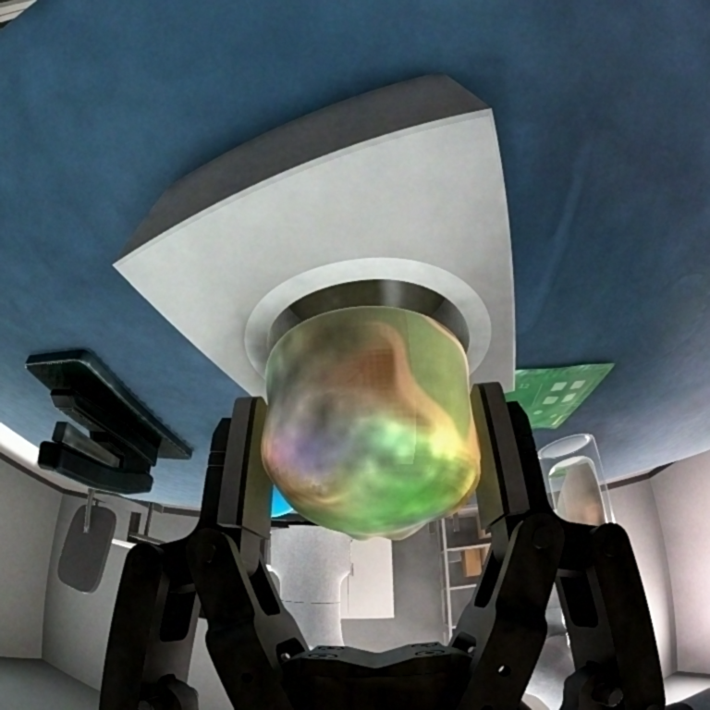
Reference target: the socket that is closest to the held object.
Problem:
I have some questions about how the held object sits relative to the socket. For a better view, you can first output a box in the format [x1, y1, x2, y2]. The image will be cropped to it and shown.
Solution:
[140, 220, 540, 620]
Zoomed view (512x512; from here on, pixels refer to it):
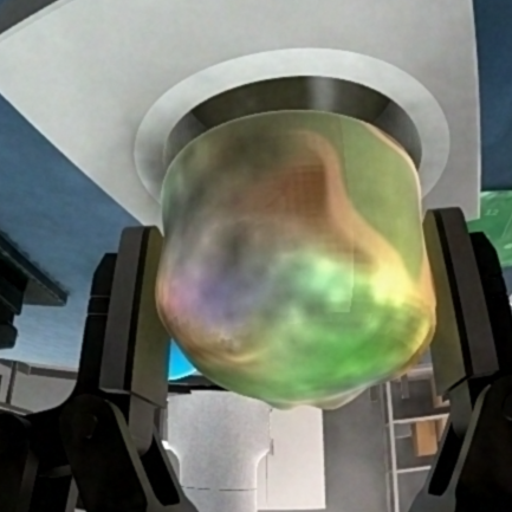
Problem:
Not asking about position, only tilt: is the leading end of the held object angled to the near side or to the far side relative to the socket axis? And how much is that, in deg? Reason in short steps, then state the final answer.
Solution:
Leading end at (289, 191)
50 mm back along its center line: (297, 398)
If it were straight, that would be at (295, 399)
The difference has a component of 0.5 px to the near side
At about 0.71 px/mm, that's 0.5 / 0.71 = 0.7 mm
Its back end leans asin(0.7 / 50) = 1° that way, so its leading end points to the far side
Answer: 1 degree to the far side
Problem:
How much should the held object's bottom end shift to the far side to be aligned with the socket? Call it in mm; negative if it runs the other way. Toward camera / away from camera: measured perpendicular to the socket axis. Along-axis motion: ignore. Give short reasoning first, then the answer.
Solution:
Leading end at (289, 191), socket at (292, 171)
Gap along the axis ≈ 2.6 mm
Pushed straight in, it lands at (289, 182)
Its miss has a component of 10.8 px to the far side
Scale that way ≈ 2.39 px/mm
Offset = 10.8 / 2.39 = 4.5 mm
Answer: -4.5
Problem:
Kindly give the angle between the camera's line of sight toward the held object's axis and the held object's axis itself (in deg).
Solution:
55
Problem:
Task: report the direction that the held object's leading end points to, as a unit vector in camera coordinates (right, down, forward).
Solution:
[-0.02, -0.79, 0.61]
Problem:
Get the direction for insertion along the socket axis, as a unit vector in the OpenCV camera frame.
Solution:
[-0.01, -0.80, 0.60]
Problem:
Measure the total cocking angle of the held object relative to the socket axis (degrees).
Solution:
1
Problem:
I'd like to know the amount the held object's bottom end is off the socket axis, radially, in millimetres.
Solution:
4.6
